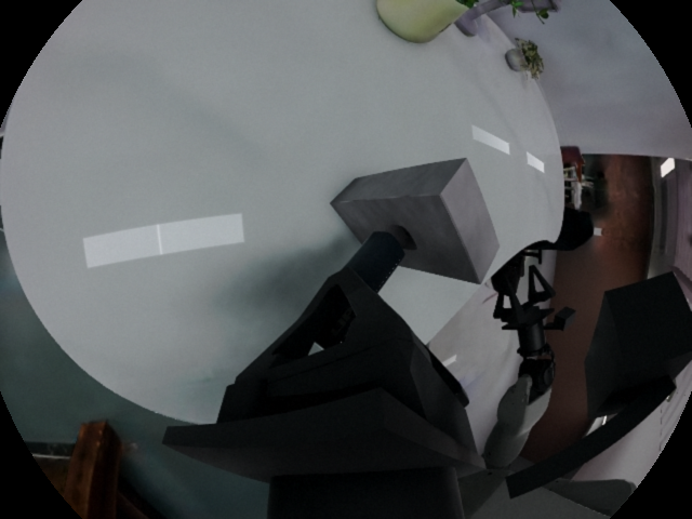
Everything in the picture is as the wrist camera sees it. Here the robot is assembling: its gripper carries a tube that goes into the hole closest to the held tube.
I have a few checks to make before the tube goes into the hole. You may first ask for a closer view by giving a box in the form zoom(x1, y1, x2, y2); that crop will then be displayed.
zoom(300, 200, 490, 390)
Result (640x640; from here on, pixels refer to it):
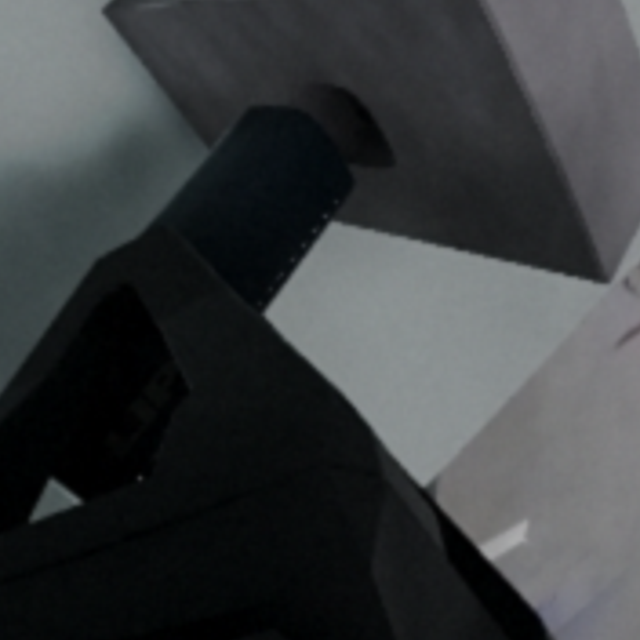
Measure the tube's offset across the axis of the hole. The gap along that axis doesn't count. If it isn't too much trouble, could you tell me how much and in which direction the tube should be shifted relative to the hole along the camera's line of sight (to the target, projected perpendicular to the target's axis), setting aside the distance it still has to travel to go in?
4.3 mm away from the camera
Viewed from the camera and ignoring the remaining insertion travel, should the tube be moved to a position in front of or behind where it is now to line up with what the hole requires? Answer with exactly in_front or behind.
behind
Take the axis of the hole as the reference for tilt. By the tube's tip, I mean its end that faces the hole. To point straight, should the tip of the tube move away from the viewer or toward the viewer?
toward
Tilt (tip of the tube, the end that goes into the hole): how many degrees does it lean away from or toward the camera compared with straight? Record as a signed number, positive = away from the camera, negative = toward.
4°
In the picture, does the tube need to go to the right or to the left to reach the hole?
It needs to go to the right.
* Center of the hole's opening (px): [343, 126]
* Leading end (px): [302, 148]
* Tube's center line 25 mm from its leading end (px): [222, 251]
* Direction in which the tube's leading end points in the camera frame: [0.60, -0.72, 0.35]
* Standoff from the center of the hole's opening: 11.1 mm
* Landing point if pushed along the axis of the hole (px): [336, 106]
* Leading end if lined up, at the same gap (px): [310, 167]
